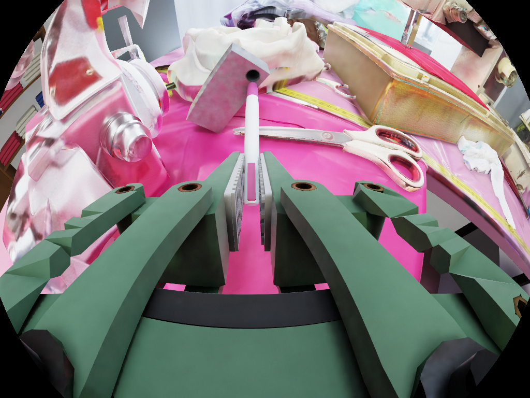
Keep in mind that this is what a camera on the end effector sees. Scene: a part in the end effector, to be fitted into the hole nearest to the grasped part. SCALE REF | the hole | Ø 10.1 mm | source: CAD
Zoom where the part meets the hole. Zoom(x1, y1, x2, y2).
zoom(190, 50, 290, 150)
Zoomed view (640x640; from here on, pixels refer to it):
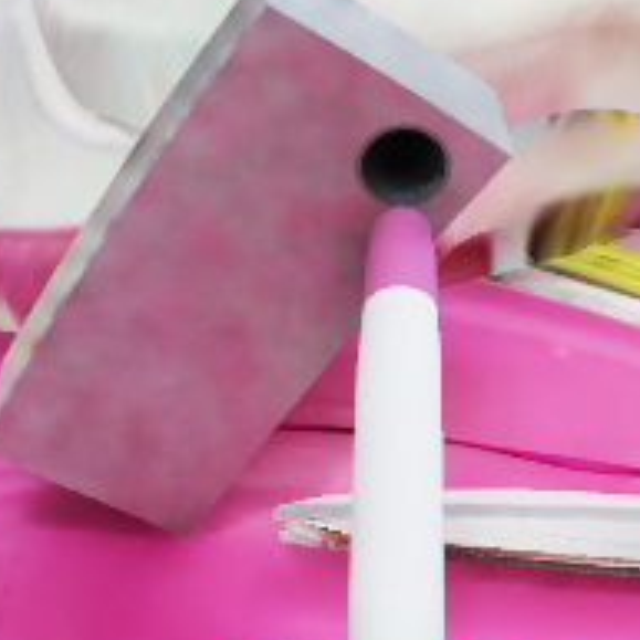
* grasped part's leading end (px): [401, 218]
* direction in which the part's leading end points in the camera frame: [-0.02, -0.96, 0.26]

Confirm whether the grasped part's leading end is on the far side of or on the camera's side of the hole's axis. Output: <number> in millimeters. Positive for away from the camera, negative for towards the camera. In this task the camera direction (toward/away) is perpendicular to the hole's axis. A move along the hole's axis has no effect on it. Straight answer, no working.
7.1

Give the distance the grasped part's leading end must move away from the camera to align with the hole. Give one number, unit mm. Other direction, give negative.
-7.1
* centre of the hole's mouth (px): [403, 166]
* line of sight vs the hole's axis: 25 deg
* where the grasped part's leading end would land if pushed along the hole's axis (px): [401, 216]

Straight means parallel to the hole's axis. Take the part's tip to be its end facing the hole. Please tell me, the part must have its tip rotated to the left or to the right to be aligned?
To the left.
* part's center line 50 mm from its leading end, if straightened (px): [426, 458]

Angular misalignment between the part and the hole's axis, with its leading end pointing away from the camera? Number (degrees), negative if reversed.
-14

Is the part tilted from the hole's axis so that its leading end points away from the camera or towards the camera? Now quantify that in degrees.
towards, 14 deg
